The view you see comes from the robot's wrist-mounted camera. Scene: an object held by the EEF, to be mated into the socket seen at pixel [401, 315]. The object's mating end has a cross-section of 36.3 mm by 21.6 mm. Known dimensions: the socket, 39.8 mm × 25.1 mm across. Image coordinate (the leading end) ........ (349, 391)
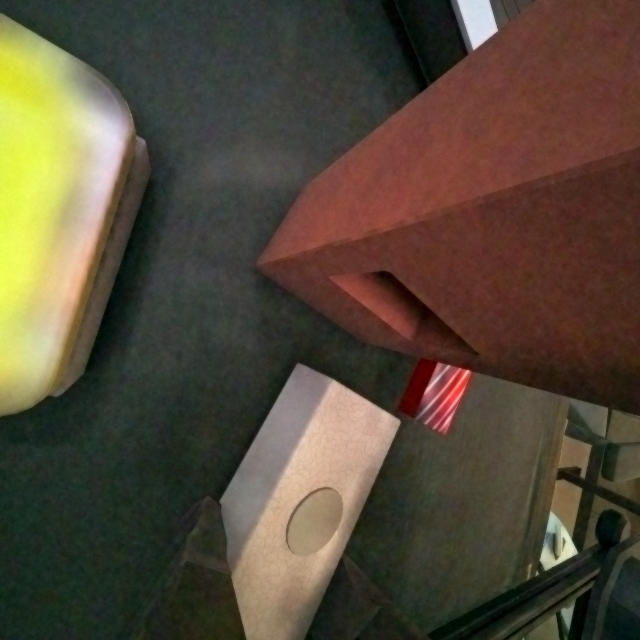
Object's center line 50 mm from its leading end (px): (275, 539)
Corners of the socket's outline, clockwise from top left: (326, 276), (388, 270), (481, 355), (409, 341)
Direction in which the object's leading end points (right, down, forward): [0.48, -0.85, 0.21]
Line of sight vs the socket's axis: 72 degrees
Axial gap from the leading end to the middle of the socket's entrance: 25.2 mm
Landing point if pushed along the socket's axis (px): (381, 328)
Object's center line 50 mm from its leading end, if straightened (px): (277, 535)
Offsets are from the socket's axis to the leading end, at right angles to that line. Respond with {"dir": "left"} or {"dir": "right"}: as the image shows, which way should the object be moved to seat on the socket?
{"dir": "right"}
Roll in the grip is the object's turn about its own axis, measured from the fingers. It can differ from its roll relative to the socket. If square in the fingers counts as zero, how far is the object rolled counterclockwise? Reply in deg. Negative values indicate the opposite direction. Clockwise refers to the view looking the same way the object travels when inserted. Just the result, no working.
-5
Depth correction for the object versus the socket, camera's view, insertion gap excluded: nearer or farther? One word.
nearer
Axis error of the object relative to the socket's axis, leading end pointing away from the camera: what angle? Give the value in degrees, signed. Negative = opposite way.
3
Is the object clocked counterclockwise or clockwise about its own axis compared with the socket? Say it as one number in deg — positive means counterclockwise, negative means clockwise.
-4
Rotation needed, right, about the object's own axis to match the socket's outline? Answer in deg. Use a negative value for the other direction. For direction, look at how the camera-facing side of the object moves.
-4
